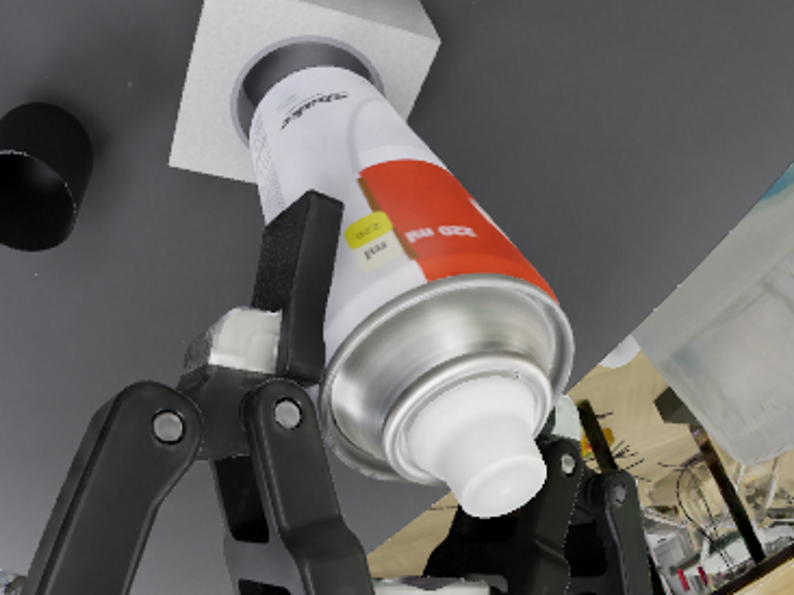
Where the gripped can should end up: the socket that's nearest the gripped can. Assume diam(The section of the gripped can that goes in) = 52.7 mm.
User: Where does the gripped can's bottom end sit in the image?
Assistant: [319, 132]
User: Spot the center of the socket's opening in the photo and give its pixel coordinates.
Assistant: [308, 107]
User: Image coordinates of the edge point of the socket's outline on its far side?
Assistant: [313, 166]
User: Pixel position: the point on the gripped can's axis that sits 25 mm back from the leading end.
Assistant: [332, 157]
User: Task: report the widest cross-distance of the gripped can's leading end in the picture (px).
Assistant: 139
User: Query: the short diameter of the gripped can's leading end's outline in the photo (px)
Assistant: 127
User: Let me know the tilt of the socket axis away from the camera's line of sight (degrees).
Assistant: 29
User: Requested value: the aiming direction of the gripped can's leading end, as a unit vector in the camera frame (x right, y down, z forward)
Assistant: [-0.31, -0.44, 0.84]
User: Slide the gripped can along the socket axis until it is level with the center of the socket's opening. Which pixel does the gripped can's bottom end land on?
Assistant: [318, 122]
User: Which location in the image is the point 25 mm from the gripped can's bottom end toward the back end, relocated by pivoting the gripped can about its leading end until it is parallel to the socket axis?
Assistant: [323, 170]
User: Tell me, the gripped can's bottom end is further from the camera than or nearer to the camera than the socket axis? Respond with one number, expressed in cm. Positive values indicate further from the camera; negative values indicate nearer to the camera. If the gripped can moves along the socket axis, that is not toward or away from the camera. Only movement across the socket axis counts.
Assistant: 0.7
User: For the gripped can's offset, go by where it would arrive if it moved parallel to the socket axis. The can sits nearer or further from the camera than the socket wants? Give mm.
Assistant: Further, 7 mm.
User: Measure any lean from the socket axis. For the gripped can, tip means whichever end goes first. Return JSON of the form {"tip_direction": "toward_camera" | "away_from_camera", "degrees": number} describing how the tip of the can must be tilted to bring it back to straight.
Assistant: {"tip_direction": "toward_camera", "degrees": 11}
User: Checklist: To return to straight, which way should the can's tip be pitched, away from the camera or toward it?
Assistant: The tip should be pitched 11° toward the camera.
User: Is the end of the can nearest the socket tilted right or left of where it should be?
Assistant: left
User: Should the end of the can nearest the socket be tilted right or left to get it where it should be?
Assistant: right
